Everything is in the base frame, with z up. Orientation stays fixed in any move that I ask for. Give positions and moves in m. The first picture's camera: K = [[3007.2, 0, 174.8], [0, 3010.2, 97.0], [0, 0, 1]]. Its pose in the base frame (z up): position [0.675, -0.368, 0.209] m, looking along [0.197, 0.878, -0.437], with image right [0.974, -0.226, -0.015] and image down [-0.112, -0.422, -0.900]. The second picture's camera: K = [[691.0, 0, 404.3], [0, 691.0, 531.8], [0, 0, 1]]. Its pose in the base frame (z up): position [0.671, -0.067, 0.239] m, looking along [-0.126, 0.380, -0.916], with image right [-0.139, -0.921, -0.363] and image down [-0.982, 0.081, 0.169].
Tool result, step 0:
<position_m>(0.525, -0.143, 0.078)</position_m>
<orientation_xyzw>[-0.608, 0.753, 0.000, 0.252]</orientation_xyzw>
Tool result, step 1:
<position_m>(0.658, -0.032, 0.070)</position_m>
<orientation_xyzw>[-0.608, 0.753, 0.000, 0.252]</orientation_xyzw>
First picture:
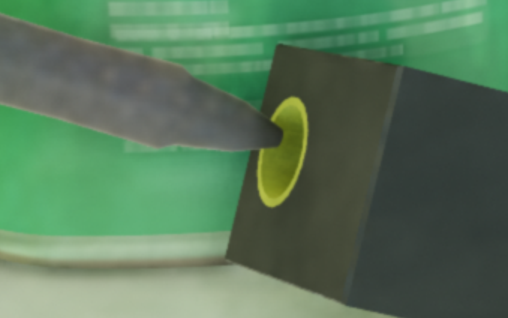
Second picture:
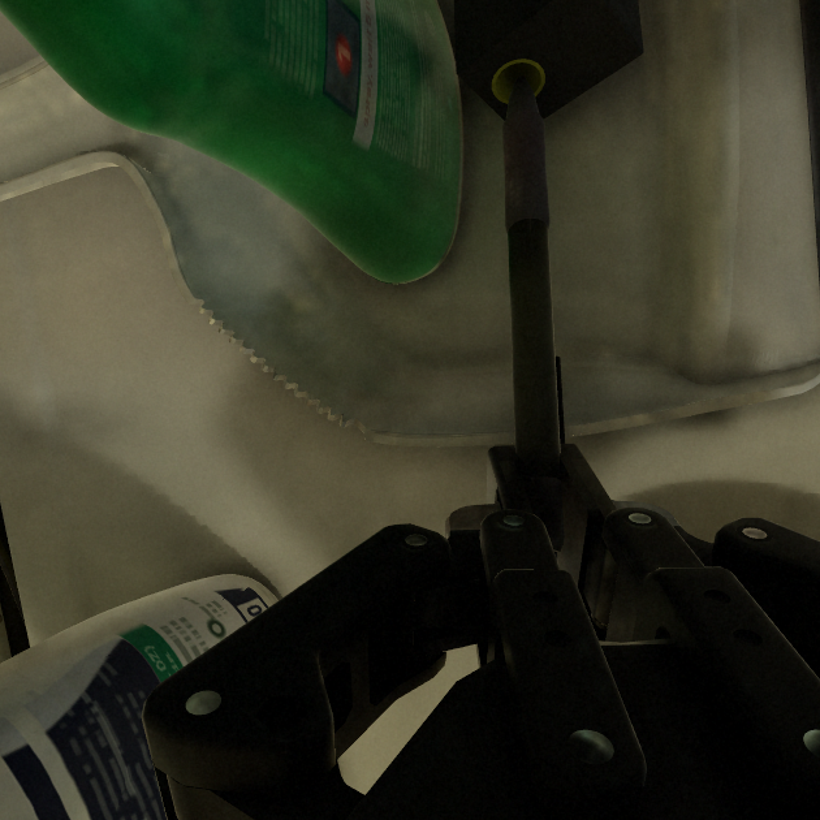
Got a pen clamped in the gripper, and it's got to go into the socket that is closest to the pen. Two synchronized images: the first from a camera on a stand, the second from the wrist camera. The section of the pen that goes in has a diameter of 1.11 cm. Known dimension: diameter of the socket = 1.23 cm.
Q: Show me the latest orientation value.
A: [-0.608, 0.753, 0.000, 0.252]

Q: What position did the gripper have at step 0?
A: (0.525, -0.143, 0.078)

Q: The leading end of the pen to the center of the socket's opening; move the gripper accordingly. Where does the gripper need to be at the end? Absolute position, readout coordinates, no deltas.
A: (0.659, -0.031, 0.067)

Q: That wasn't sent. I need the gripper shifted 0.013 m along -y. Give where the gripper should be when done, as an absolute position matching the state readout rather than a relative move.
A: (0.658, -0.045, 0.070)
